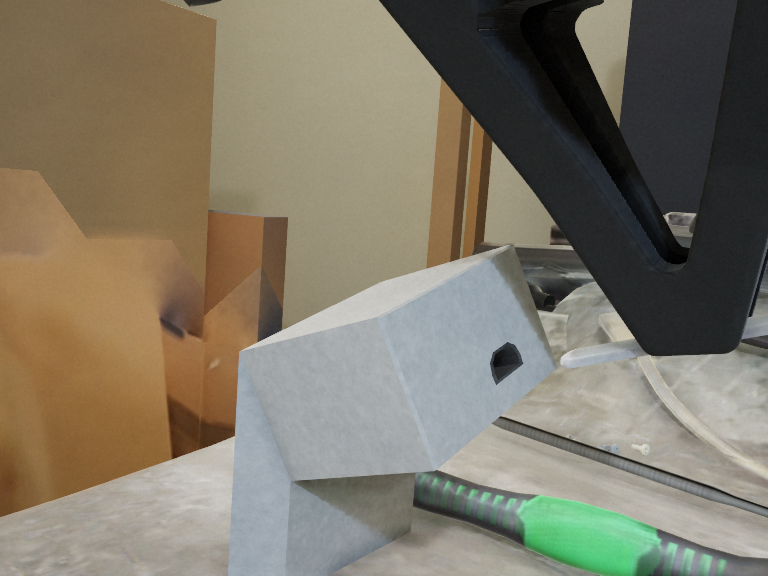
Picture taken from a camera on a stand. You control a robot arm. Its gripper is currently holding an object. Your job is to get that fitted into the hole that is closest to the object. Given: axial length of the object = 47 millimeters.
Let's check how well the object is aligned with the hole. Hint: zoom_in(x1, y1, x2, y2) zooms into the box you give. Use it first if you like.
zoom_in(460, 250, 670, 460)
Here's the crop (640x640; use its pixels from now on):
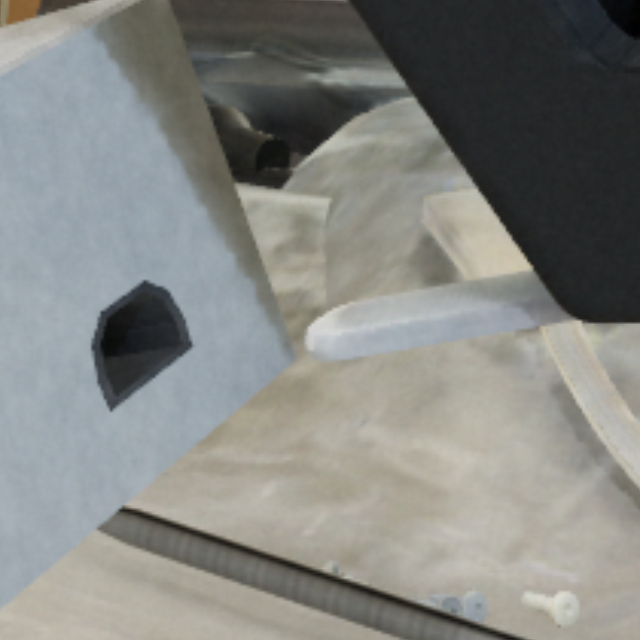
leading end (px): [306, 334]
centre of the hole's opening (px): [137, 337]
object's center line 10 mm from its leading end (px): [464, 306]
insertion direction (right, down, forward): [-0.72, 0.20, 0.67]
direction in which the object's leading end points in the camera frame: [-0.78, 0.21, 0.58]
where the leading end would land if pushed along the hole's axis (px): [161, 358]
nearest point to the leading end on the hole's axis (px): [283, 312]
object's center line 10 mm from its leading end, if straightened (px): [457, 309]
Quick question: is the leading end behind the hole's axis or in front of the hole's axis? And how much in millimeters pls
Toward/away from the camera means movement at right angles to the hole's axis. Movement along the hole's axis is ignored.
behind, 2 mm
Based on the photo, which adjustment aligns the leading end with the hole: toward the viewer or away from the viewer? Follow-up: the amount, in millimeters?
toward, 2 mm
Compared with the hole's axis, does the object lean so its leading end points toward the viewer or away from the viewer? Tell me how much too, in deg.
toward, 6°
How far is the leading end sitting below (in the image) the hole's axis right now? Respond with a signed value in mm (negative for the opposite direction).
+2
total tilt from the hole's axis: 6°
